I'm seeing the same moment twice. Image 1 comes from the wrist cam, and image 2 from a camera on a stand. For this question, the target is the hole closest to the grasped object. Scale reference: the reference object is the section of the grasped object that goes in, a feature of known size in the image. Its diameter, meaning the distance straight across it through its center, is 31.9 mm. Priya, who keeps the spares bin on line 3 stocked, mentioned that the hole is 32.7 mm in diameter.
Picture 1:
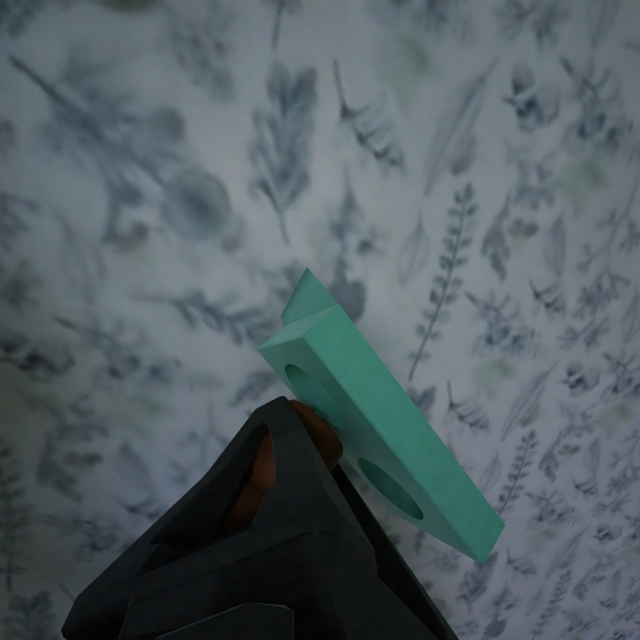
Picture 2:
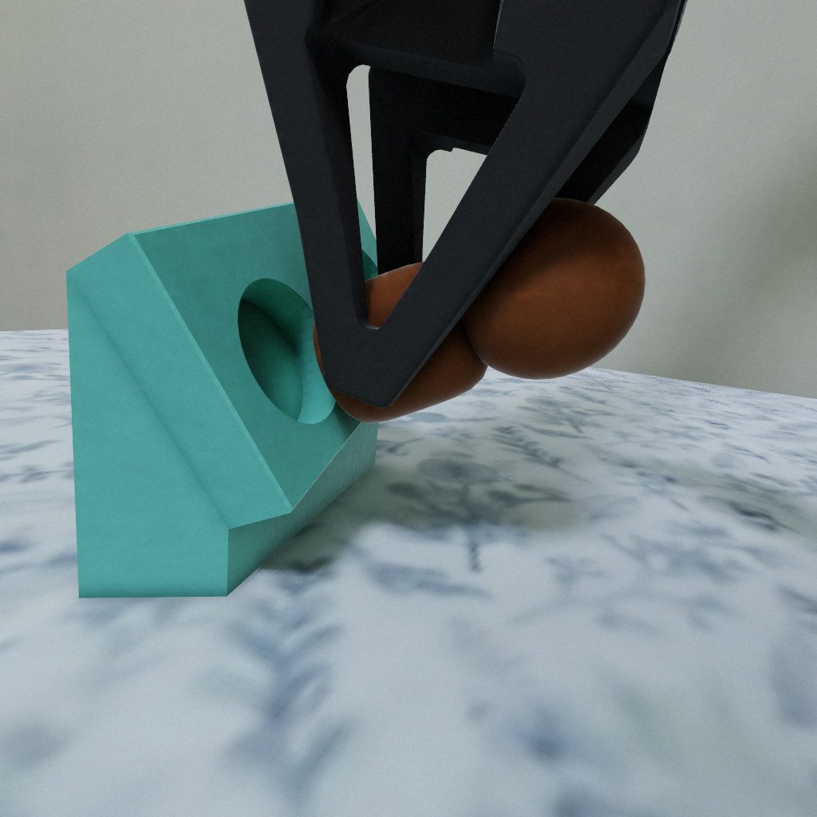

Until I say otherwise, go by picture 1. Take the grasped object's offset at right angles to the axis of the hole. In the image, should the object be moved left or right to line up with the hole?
Left

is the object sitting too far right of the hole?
yes

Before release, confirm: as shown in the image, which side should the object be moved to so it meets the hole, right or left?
Left

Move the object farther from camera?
No

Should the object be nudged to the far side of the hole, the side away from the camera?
No

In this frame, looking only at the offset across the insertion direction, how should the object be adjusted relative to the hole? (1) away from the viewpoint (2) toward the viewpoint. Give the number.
2

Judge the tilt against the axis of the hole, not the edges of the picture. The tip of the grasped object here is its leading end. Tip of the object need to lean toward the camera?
No
